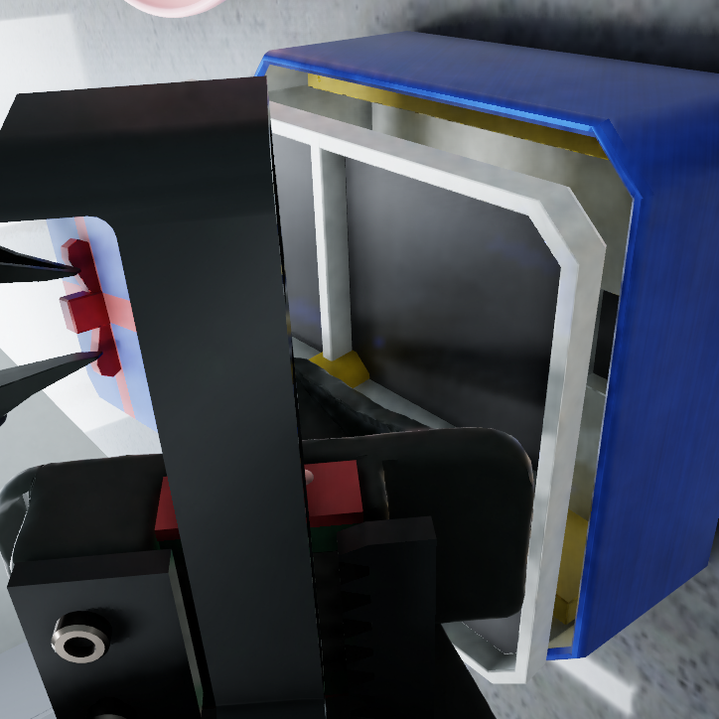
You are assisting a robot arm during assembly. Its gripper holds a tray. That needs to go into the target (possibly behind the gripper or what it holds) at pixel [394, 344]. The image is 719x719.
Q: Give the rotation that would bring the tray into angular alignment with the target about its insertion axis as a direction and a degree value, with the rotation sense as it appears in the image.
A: anticlockwise 3.2 deg
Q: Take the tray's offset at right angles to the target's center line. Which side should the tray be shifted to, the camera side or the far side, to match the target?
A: The far side, 1.0 mm.
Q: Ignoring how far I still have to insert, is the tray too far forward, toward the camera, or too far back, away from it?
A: It's too far forward.
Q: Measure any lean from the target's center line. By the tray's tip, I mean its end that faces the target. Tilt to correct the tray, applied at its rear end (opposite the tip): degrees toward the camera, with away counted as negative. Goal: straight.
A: -3.9°
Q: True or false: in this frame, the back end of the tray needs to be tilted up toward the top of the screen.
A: True
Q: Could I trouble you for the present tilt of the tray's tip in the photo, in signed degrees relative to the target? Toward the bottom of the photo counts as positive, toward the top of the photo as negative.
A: -6.9°
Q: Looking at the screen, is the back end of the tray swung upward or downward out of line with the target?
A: downward
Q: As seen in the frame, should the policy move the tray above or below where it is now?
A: Above
